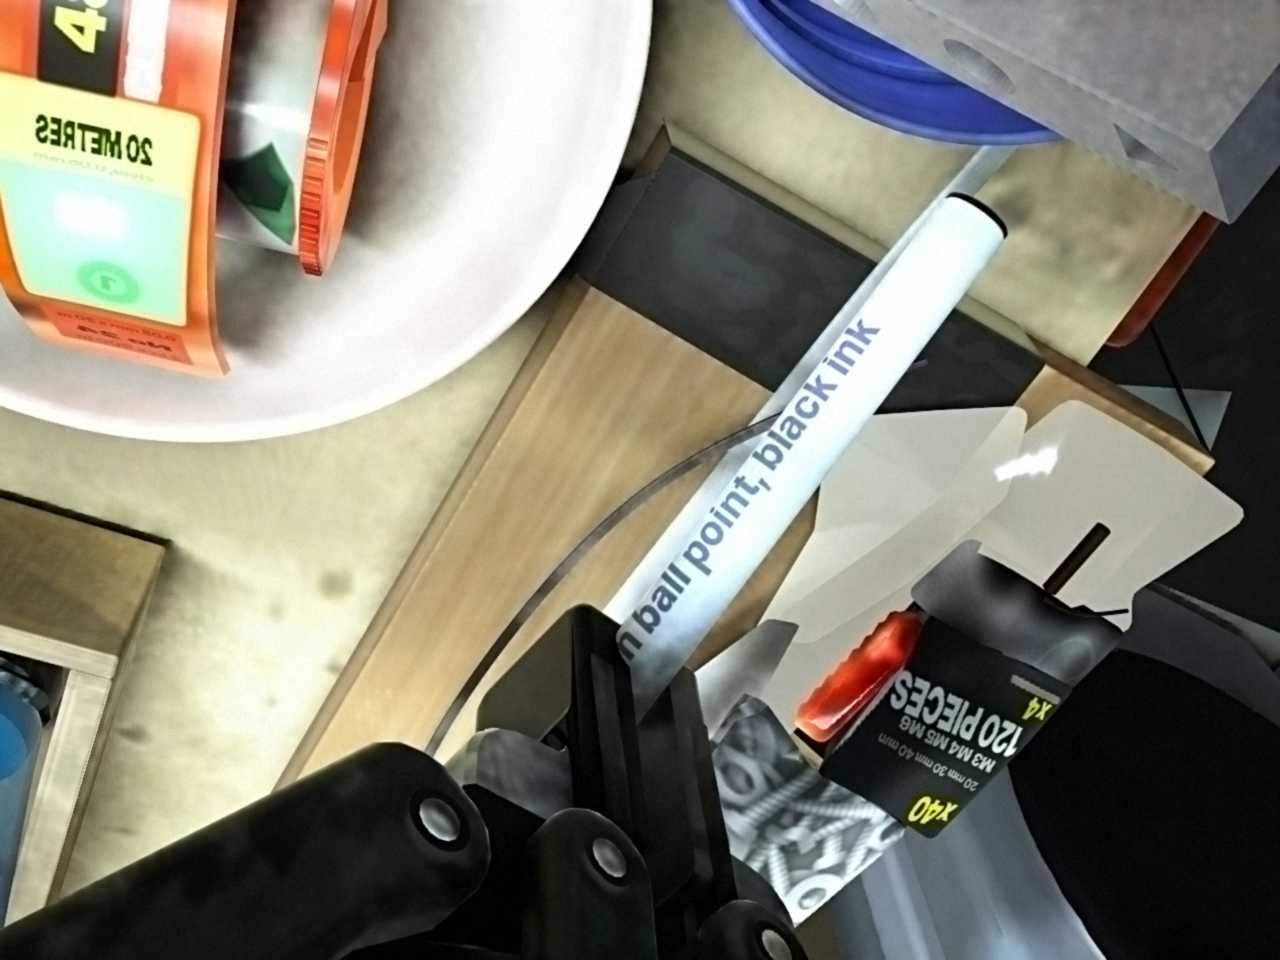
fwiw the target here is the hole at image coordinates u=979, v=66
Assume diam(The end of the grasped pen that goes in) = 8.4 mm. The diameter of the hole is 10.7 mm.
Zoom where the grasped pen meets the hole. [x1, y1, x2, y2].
[670, 0, 1280, 610]
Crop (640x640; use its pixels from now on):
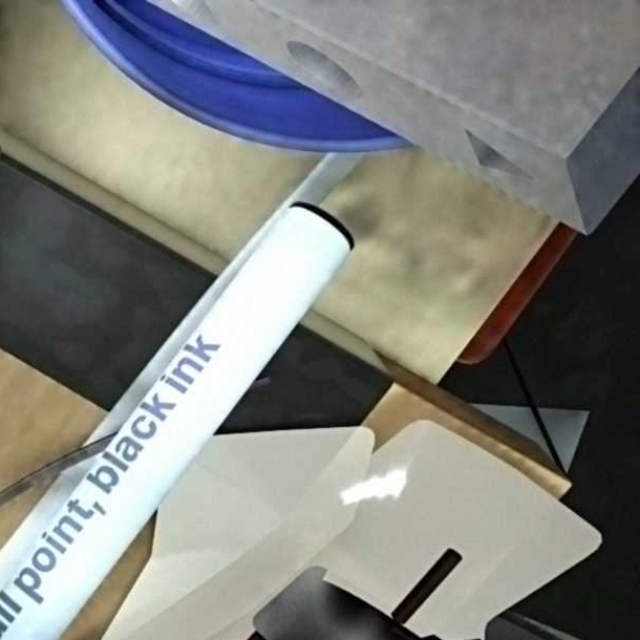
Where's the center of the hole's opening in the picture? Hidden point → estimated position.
(324, 69)
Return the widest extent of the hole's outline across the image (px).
93
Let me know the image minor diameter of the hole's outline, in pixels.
24
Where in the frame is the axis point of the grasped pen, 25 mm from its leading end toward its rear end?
(186, 406)
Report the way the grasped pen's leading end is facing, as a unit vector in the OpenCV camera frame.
[0.60, -0.80, -0.05]
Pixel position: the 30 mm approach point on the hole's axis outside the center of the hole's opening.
(165, 283)
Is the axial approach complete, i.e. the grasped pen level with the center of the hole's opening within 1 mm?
No
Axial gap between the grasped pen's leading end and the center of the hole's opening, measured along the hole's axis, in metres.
0.0153 m
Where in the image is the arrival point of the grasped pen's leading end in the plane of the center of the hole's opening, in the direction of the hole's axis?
(415, 103)
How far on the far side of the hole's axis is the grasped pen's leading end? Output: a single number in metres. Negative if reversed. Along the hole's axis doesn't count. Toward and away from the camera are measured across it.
-0.0104
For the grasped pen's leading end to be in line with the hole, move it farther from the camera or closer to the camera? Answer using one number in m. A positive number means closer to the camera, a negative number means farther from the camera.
-0.0104
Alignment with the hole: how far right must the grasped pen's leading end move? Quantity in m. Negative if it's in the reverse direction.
-0.0103
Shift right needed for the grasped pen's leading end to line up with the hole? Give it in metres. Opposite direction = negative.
-0.0103
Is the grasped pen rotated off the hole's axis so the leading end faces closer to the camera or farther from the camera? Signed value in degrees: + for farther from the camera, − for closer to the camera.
6
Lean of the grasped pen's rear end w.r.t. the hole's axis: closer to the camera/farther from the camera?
Closer
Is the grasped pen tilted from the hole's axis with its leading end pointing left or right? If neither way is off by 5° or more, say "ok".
ok
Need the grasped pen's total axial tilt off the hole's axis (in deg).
6
